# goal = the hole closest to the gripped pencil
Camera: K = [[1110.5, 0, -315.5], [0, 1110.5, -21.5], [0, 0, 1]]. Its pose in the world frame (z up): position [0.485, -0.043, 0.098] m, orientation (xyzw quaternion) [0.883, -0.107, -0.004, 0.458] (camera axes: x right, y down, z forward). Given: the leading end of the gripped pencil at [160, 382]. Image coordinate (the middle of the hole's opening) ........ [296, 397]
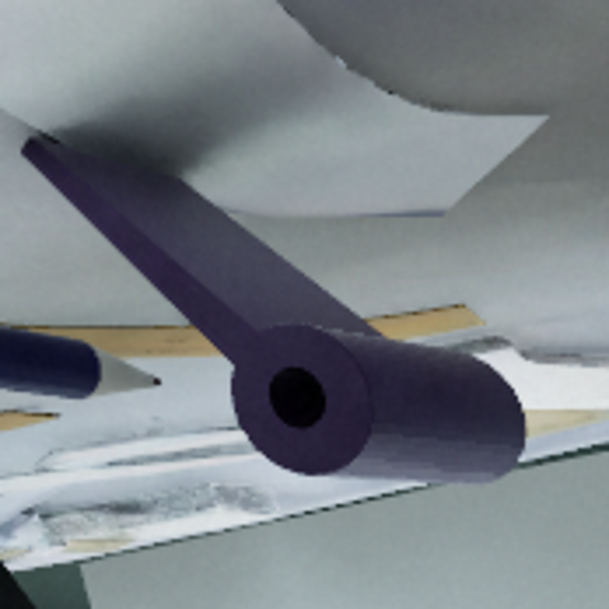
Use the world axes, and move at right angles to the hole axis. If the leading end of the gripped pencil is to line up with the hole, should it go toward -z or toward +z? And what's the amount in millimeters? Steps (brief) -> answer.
Move toward the bottom of the picture ≈ -0.1 mm, along [-0.25, -0.27, 0.93]
Move away from the viewer ≈ -2.3 mm, along [-0.64, -0.68, -0.37]
z: -0.1 × 0.93 + -2.3 × -0.37 = 0.8 mm
=> 0.8 mm +z
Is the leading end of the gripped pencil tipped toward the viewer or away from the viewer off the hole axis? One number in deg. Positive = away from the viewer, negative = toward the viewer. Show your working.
If it were straight, the gripped pencil would be seen about 36° from end-on
It's seen about 35° from end-on
Its rear end leans 36 - 35 = 1° toward the viewer, so its leading end points away from the viewer
=> 1
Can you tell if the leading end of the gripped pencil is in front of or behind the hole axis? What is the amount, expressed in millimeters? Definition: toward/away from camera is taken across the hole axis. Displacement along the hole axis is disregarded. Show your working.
Leading end at [160, 382], hole at [296, 397]
Gap along the axis ≈ 28.9 mm
Pushed straight in, it lands at [282, 396]
Its miss has a component of 14.7 px away from the viewer
Scale that way ≈ 6.47 px/mm
Offset = 14.7 / 6.47 = 2.3 mm
=> 2.3 mm behind
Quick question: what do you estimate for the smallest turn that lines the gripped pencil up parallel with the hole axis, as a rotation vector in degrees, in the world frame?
[1, 1, 1]
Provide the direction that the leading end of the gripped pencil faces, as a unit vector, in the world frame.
[0.72, -0.70, 0.02]
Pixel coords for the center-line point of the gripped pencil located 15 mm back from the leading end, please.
[90, 371]
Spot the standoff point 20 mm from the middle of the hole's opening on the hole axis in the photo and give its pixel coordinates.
[214, 387]
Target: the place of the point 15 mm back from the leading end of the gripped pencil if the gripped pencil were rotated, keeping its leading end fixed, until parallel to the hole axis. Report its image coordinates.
[89, 374]
